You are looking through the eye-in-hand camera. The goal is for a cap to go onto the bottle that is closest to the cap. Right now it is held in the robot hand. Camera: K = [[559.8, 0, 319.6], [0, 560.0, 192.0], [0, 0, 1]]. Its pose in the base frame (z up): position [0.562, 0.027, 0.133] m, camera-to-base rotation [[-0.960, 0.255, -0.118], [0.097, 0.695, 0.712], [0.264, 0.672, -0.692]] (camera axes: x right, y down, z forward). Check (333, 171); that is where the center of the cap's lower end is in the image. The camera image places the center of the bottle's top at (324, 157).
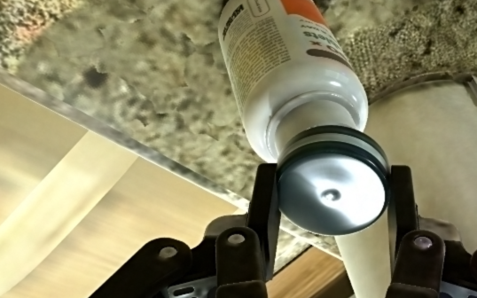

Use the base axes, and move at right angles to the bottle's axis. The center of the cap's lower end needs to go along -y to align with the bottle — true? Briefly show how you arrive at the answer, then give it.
Move right ≈ -0.9 mm, along [-0.98, -0.21, 0.00]
Move farther from the camera ≈ 1.5 mm, along [-0.21, 0.98, 0.00]
y: -0.9 × -0.21 + 1.5 × 0.98 = 1.7 mm
Final answer: No

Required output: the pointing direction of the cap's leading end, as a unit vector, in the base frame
[-0.33, 0.09, -0.94]

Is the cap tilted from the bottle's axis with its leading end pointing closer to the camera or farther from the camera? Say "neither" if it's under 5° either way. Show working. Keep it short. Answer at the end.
Leading end at (333, 171)
10 mm back along its center line: (331, 189)
If it were straight, that would be at (341, 190)
The difference has a component of 3.2 px closer to the camera
At about 2.01 px/mm, that's 3.2 / 2.01 = 1.6 mm
Its tail end leans asin(1.6 / 10) = 9° that way, so its leading end points farther from the camera
Final answer: Farther

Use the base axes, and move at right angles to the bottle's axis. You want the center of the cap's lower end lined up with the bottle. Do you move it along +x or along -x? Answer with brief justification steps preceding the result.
Move right ≈ -0.9 mm, along [-0.98, -0.21, 0.00]
Move farther from the camera ≈ 1.5 mm, along [-0.21, 0.98, 0.00]
x: -0.9 × -0.98 + 1.5 × -0.21 = 0.6 mm
Final answer: +x

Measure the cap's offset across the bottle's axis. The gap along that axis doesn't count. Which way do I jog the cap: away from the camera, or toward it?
away

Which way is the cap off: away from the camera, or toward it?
toward

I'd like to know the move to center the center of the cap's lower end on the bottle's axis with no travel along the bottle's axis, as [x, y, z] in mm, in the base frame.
[0.6, 1.7, 0.0]

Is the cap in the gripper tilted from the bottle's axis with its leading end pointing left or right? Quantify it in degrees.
17° right

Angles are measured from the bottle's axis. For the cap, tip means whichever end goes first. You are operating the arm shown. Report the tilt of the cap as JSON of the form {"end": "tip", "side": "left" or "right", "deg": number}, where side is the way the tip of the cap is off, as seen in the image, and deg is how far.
{"end": "tip", "side": "right", "deg": 17}

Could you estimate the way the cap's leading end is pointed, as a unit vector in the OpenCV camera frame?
[0.07, -0.65, 0.75]

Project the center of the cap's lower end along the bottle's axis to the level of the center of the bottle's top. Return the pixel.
(325, 153)
